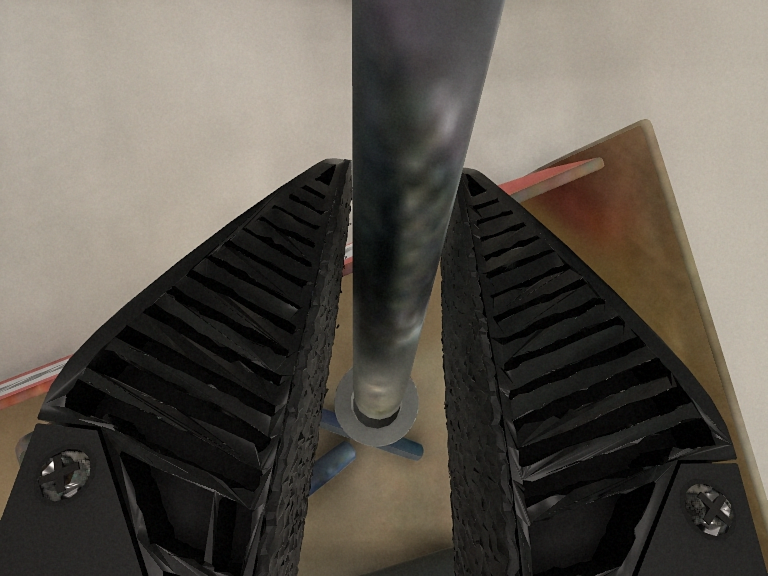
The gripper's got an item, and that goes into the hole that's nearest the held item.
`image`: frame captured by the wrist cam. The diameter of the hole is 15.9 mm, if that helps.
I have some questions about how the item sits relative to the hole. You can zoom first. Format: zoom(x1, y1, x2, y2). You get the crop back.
zoom(280, 310, 480, 510)
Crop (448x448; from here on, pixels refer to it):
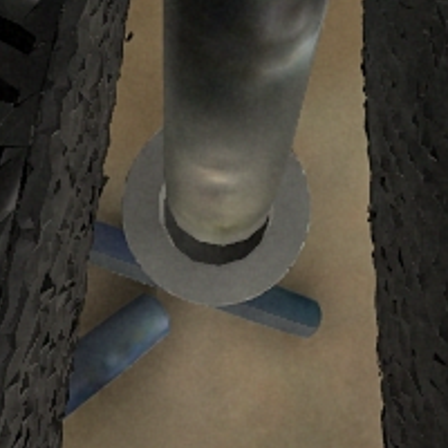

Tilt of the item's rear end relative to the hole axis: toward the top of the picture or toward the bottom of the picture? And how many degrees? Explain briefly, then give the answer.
Leading end at (219, 196)
30 mm back along its center line: (233, 84)
If it were straight, that would be at (219, 172)
The difference has a component of 90.7 px toward the top of the picture
At about 10.09 px/mm, that's 90.7 / 10.09 = 9.0 mm
Its rear end leans asin(9.0 / 30) = 17° that way, so its leading end points toward the bottom of the picture
=> up, 17 degrees

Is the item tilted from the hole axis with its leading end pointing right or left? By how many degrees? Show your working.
Leading end at (219, 196)
30 mm back along its center line: (233, 84)
If it were straight, that would be at (219, 172)
The difference has a component of 13.7 px right
At about 10.03 px/mm, that's 13.7 / 10.03 = 1.4 mm
Its rear end leans asin(1.4 / 30) = 3° that way, so its leading end points left
=> left, 3 degrees

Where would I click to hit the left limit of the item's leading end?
(166, 195)

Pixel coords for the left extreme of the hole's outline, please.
(158, 204)

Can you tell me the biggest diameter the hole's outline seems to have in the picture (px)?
120 px

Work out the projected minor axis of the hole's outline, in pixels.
114 px

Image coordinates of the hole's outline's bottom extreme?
(216, 266)

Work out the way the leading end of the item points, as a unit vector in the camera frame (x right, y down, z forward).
[-0.06, 0.59, 0.81]

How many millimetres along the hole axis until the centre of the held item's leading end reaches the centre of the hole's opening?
Hard to tell from nearly end-on: probably 6 to 21 mm. A look from the side would settle it.

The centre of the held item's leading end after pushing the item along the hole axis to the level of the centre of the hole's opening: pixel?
(219, 201)

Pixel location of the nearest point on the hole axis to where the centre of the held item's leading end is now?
(216, 199)

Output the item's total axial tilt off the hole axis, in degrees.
18 degrees
